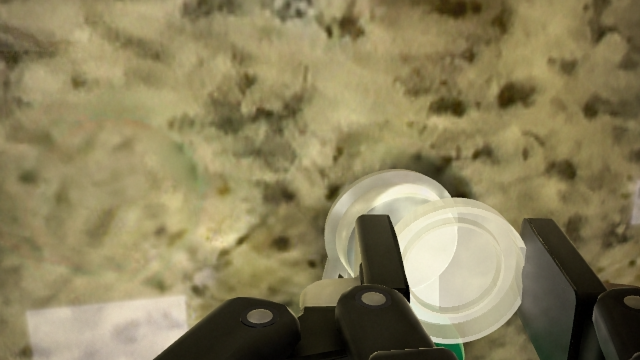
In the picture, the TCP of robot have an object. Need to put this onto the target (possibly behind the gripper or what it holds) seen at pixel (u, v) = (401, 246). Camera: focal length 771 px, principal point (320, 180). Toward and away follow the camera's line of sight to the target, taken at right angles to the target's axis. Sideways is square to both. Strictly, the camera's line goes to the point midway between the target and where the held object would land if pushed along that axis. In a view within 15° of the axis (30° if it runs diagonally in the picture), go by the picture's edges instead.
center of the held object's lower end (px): (449, 263)
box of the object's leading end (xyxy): [380, 197, 519, 325]
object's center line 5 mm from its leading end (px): (454, 273)
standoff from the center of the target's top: 6 mm
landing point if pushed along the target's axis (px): (440, 251)

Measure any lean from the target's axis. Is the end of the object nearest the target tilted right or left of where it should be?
right

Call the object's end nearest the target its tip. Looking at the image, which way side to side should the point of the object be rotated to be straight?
Left

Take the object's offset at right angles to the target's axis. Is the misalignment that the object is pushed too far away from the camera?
Yes

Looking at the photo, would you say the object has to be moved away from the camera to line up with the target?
No

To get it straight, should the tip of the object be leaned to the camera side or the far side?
Lean it 8° to the camera side.
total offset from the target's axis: 10 mm
